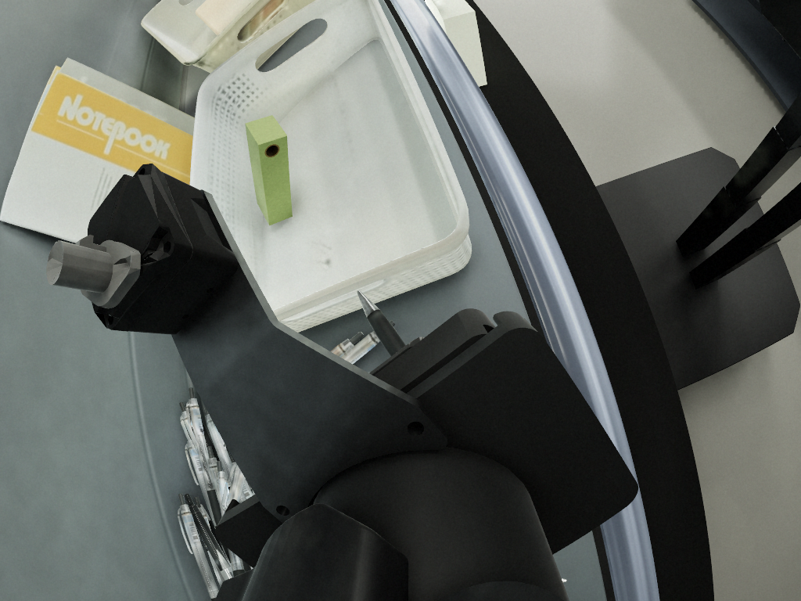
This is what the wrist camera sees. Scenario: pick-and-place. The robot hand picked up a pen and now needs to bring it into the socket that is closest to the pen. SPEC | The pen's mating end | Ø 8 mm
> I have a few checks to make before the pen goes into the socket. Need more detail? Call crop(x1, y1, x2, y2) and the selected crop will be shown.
crop(110, 110, 420, 420)
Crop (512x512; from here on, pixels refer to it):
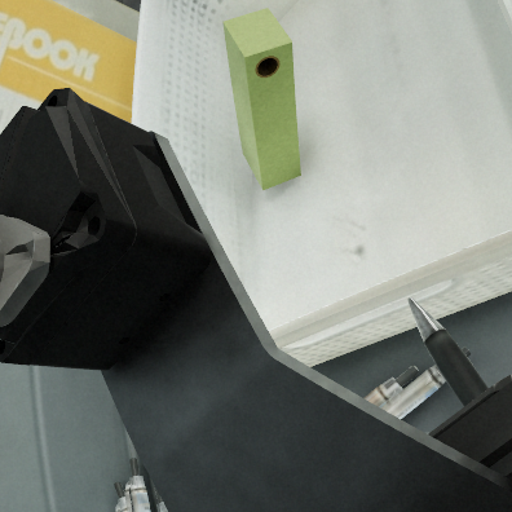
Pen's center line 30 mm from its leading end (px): (462, 377)
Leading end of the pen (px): (409, 298)
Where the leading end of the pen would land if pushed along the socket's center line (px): (259, 68)
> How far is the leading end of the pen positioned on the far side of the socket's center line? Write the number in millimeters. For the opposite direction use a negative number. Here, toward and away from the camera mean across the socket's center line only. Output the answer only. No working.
-2
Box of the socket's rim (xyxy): [257, 58, 277, 75]
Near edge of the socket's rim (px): (263, 60)
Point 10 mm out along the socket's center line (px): (276, 80)
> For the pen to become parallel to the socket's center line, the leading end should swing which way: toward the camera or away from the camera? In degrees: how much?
Away, 1°
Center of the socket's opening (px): (267, 67)
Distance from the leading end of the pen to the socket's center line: 3 mm
